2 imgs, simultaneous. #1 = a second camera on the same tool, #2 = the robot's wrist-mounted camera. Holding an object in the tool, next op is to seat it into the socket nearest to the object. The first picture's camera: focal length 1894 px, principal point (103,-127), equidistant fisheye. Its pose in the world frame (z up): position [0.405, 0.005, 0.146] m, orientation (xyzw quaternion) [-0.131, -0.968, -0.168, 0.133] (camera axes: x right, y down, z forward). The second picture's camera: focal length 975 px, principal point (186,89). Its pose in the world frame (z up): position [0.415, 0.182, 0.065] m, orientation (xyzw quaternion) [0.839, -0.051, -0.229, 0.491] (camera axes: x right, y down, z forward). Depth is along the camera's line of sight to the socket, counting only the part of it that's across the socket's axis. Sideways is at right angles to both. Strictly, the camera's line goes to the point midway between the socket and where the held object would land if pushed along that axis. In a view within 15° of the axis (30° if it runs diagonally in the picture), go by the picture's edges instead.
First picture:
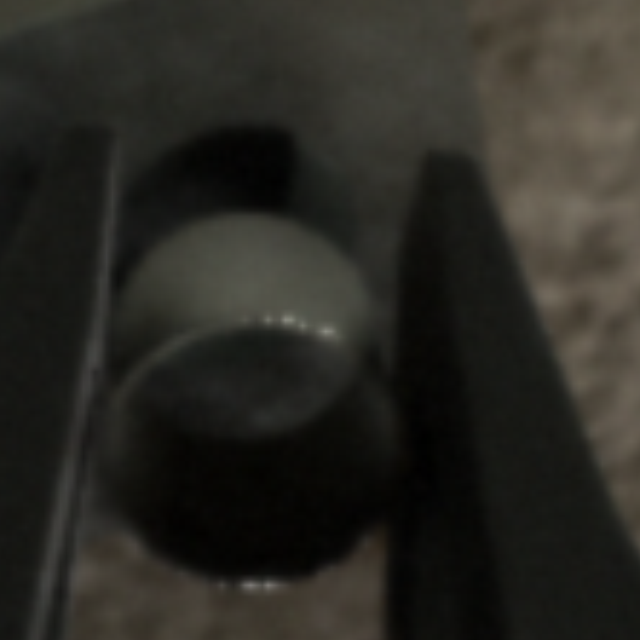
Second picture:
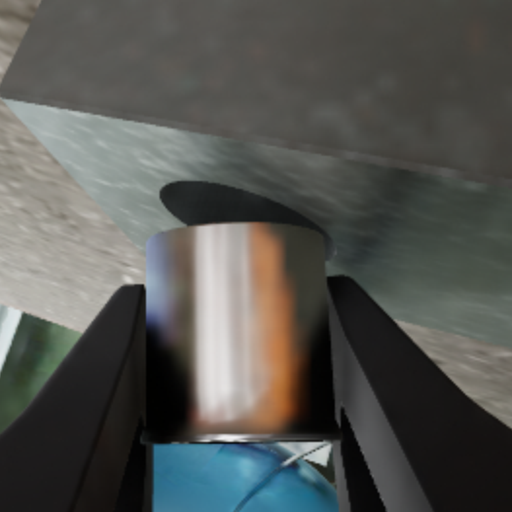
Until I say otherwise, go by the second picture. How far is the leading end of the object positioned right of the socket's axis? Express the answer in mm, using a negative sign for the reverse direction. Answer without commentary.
-0.6

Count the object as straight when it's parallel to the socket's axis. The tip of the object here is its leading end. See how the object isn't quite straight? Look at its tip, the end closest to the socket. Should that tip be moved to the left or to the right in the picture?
Right

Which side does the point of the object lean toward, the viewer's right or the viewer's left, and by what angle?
The viewer's left, 21°
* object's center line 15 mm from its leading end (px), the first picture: (250,420)
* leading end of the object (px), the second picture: (234,241)
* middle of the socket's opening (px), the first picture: (229,252)
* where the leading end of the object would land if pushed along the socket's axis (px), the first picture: (225,307)
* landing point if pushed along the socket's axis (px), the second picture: (245,209)
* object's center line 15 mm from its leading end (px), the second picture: (239,386)
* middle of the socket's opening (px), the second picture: (246,224)

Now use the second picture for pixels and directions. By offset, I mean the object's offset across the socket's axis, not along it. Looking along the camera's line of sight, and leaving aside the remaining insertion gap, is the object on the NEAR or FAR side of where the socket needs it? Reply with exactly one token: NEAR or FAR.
NEAR
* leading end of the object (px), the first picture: (243,331)

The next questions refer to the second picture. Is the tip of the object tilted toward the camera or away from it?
toward
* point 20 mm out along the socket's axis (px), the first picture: (336,389)
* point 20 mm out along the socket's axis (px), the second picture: (187,396)
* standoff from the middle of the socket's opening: 3.8 mm
